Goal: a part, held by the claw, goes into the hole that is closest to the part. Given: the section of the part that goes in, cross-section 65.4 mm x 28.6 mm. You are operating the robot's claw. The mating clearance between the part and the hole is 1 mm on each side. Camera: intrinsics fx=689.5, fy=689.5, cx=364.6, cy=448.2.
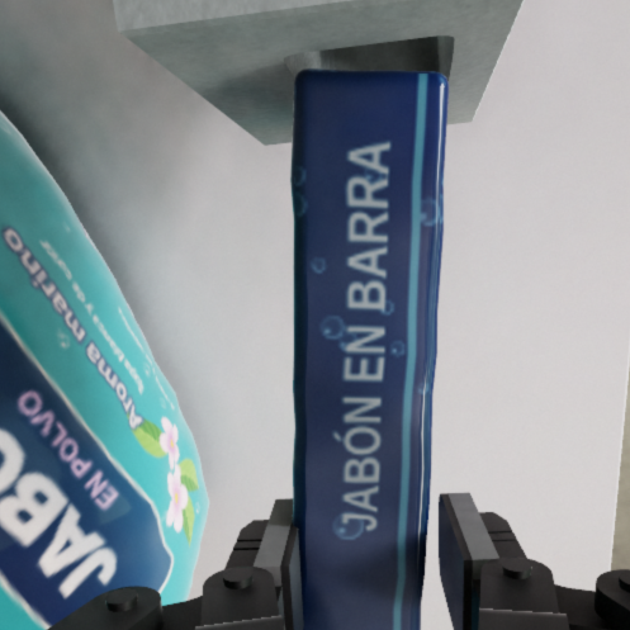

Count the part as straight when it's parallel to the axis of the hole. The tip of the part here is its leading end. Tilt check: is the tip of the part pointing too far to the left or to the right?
right
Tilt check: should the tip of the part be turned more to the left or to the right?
left
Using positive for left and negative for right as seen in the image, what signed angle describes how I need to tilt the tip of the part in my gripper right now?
7.0°
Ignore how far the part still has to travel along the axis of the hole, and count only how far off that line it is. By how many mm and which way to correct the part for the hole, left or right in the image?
2 mm right
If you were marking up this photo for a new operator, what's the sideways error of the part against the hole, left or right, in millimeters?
Left, 2 mm
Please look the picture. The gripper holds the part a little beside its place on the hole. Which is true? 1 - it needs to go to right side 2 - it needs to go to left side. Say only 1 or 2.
1
